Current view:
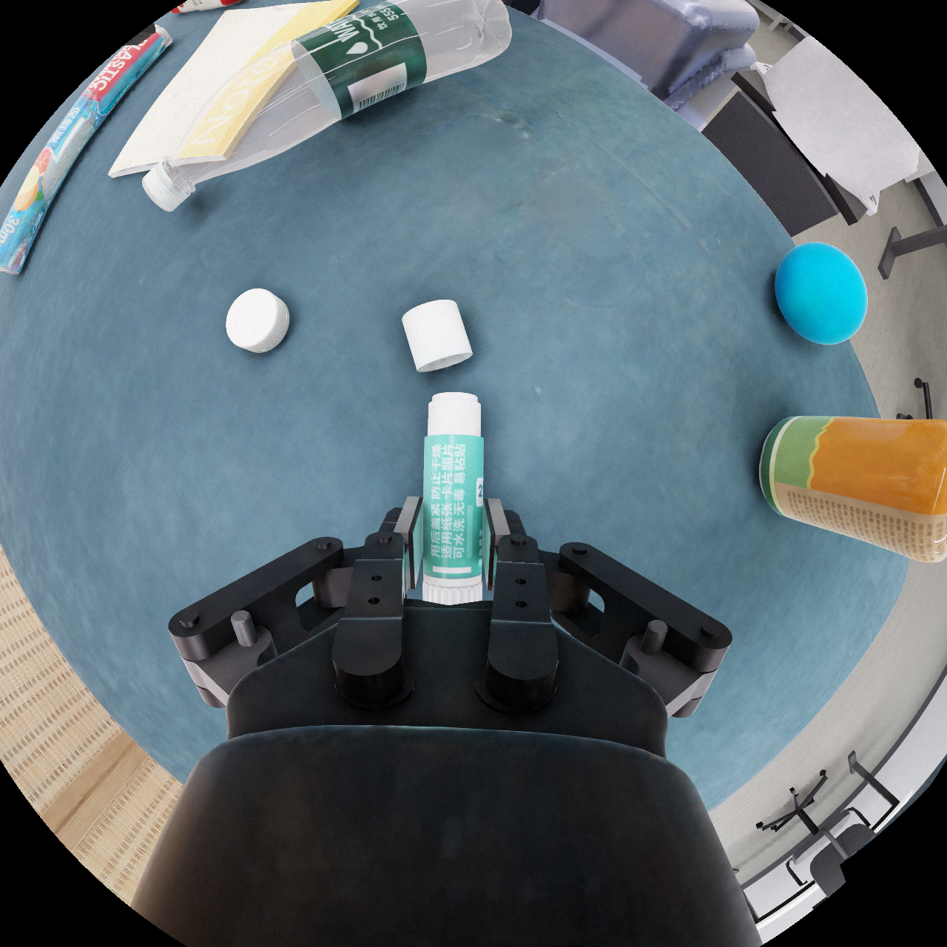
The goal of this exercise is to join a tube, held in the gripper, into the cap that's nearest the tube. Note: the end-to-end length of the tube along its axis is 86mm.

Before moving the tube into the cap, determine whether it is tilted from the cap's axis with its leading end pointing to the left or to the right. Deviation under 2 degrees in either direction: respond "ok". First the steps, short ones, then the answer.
Leading end at (454, 397)
50 mm back along its center line: (452, 519)
If it were straight, that would be at (490, 511)
The difference has a component of 37.0 px to the left
At about 2.42 px/mm, that's 37.0 / 2.42 = 15.3 mm
Its back end leans asin(15.3 / 50) = 18° that way, so its leading end points to the right
Answer: right
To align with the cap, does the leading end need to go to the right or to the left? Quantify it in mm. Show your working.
Leading end at (454, 397), cap at (445, 362)
Gap along the axis ≈ 16.4 mm
Pushed straight in, it lands at (443, 360)
Its miss has a component of 0.8 px to the left
Scale that way ≈ 2.37 px/mm
Offset = 0.8 / 2.37 = 0.3 mm
Answer: 0.3 mm right
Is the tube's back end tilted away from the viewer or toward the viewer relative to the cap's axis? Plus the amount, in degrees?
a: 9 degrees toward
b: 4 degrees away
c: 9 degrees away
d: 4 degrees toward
a
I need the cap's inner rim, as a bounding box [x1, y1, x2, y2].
[421, 354, 468, 371]
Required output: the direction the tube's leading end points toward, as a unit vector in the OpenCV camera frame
[0.01, -1.00, 0.03]
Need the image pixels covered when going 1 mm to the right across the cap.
2.3
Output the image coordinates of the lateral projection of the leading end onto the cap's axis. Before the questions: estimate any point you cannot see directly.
(456, 398)
